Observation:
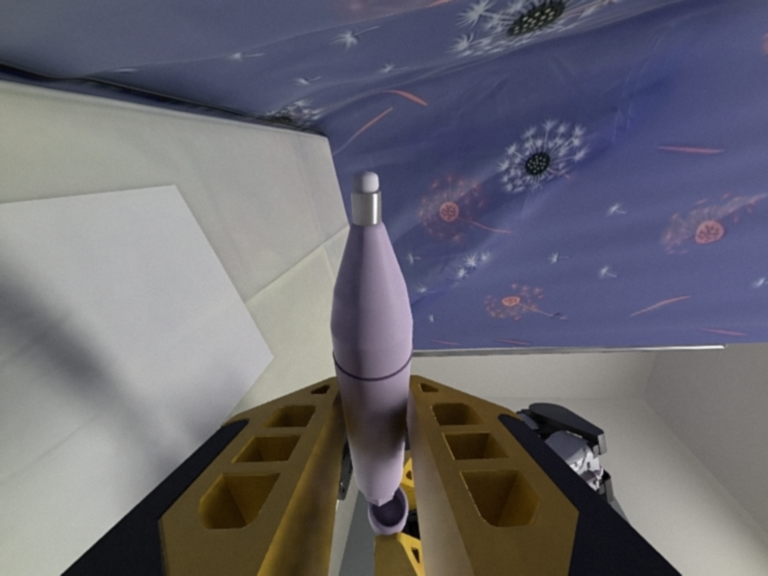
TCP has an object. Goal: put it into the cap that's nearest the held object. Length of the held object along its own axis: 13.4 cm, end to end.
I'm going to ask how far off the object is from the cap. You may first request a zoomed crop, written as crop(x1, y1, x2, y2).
crop(290, 416, 450, 576)
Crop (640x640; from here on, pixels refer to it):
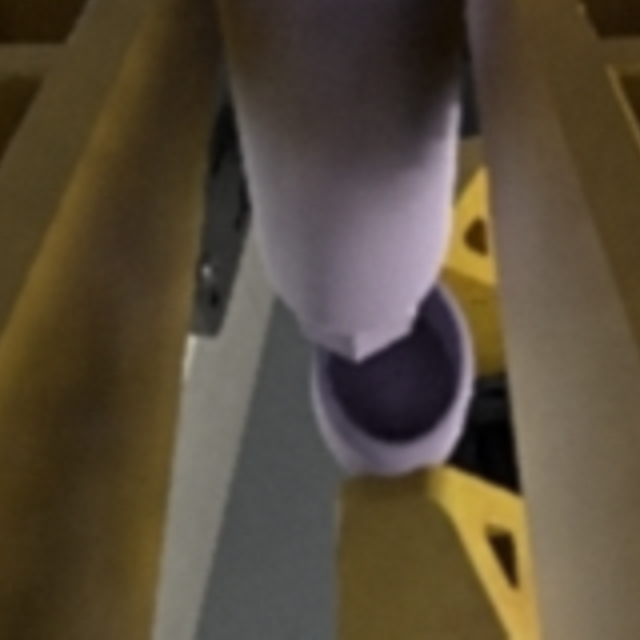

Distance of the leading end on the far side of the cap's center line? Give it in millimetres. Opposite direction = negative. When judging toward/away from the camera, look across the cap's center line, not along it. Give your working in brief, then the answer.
Leading end at [356, 269], cap at [393, 351]
Gap along the axis ≈ 27.9 mm
Pushed straight in, it lands at [349, 359]
Its miss has a component of 16.2 px nearer to the camera
Scale that way ≈ 9.53 px/mm
Offset = 16.2 / 9.53 = 1.7 mm
=> -1.7

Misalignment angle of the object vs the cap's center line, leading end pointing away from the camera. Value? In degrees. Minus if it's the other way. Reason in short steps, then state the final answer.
If it were straight, the object would be seen about 20° from end-on
It's seen about 19° from end-on
Its tail end leans 20 - 19 = 1° nearer to the camera, so its leading end points further from the camera
=> 1

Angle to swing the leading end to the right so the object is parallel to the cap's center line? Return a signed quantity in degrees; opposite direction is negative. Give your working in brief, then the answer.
Leading end at [356, 269]
50 mm back along its center line: [345, 37]
If it were straight, that would be at [374, 34]
The difference has a component of 28.1 px to the left
At about 10.95 px/mm, that's 28.1 / 10.95 = 2.6 mm
Its tail end leans asin(2.6 / 50) = 3° that way, so its leading end points to the right
=> -3
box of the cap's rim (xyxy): [325, 269, 462, 443]
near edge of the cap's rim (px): [385, 443]
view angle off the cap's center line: 17°
